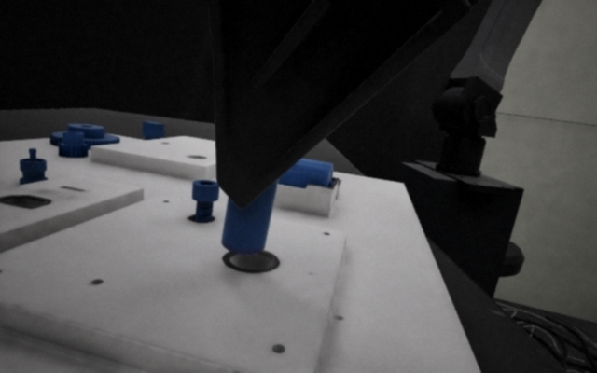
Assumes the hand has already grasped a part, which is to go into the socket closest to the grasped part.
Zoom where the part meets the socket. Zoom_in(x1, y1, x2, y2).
zoom_in(170, 190, 310, 330)
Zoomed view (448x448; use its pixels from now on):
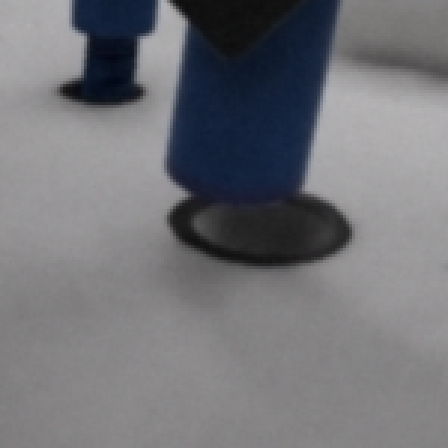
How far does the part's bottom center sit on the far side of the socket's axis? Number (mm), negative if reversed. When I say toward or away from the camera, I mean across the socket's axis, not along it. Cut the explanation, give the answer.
-7.2
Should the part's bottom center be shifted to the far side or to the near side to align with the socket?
Far side
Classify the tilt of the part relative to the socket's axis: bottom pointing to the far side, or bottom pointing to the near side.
Far side
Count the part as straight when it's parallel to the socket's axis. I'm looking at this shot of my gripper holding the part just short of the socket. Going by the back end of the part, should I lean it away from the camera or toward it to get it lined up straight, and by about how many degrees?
Away from the camera, 4.5°
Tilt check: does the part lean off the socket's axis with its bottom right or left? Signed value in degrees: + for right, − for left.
-3.7
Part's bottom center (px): x=235, y=173
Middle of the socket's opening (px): x=262, y=222
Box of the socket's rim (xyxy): [191, 192, 331, 255]
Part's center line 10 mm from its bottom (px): x=248, y=94
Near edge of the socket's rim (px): x=260, y=255
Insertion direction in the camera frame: [-0.13, 0.97, 0.23]
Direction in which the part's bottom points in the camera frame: [-0.20, 0.94, 0.29]
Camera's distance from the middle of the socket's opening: 14.1 cm
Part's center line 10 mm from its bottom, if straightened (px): x=243, y=90
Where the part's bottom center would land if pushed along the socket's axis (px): x=227, y=247
